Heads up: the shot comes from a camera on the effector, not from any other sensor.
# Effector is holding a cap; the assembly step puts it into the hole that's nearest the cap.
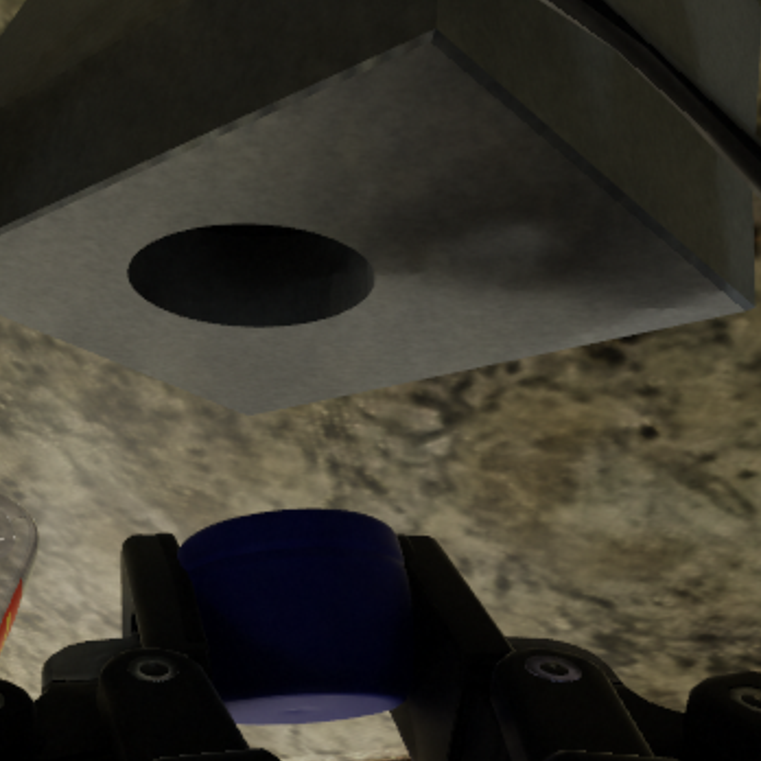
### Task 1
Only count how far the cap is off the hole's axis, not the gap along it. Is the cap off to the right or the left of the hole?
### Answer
It's off to the right.

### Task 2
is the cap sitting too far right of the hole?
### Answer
yes

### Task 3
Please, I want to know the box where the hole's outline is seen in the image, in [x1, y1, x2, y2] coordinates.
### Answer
[127, 223, 375, 327]

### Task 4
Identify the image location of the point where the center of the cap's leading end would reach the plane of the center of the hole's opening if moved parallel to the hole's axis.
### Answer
(296, 323)

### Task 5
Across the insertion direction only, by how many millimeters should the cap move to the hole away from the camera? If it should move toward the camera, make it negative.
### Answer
-14 mm

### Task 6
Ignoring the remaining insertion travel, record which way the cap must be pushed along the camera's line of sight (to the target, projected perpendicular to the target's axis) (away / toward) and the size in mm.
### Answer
Toward, 14 mm

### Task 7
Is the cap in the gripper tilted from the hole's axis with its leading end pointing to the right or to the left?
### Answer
Left

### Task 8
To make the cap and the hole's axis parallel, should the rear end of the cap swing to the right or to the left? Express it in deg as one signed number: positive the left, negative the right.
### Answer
8

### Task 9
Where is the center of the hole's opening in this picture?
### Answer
(249, 280)

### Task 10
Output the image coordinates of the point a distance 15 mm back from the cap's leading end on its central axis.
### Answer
(294, 648)

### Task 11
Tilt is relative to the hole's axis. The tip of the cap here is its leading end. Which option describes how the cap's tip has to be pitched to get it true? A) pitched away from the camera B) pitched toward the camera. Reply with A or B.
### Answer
B

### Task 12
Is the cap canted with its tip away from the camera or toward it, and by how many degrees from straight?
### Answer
Tip away from the camera, 5°

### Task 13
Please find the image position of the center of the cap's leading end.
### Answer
(284, 540)
